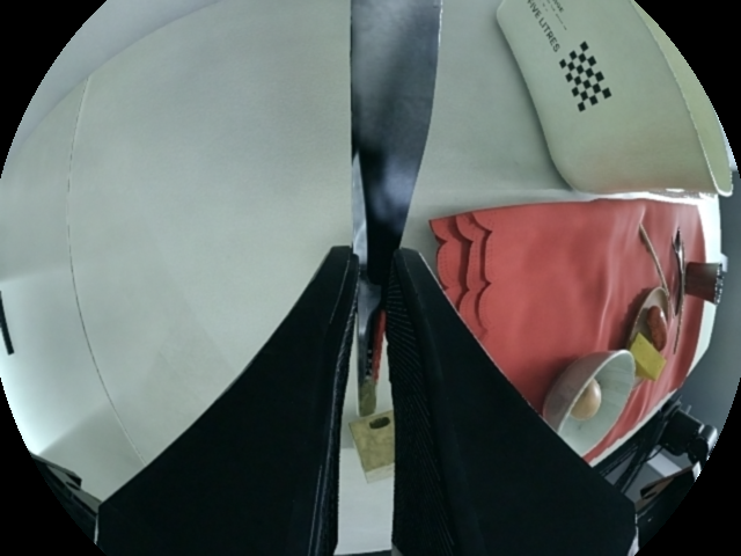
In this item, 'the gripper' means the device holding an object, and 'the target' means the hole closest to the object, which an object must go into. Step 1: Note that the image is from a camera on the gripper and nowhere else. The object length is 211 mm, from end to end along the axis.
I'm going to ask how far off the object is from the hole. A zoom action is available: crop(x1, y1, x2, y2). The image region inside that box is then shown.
crop(310, 350, 430, 470)
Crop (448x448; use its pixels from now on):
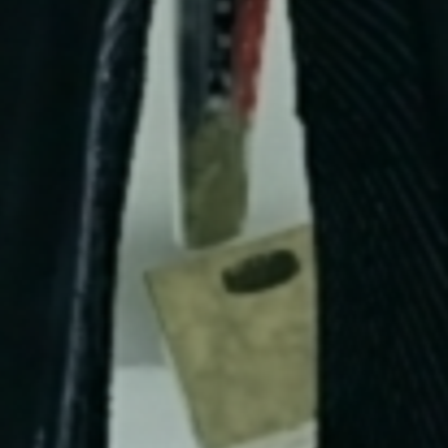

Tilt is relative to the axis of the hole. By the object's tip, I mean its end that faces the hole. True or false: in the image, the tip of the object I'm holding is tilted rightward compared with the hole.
False

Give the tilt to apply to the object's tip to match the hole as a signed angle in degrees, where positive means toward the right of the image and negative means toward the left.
+3°

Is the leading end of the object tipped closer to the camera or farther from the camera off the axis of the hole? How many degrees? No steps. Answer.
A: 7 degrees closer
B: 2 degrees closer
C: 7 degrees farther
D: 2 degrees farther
C

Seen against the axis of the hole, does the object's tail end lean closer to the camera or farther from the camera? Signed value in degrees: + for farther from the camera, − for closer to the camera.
-7

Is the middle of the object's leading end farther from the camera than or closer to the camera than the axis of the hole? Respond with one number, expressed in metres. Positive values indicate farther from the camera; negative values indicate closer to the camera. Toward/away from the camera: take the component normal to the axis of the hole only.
-0.0031

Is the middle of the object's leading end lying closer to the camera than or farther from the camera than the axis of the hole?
Closer
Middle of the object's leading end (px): (210, 238)
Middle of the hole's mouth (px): (260, 272)
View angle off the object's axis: 18 degrees
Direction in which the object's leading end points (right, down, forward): [-0.03, 0.74, 0.68]
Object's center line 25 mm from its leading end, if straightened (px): (204, 163)
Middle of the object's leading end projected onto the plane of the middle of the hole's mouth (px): (215, 288)
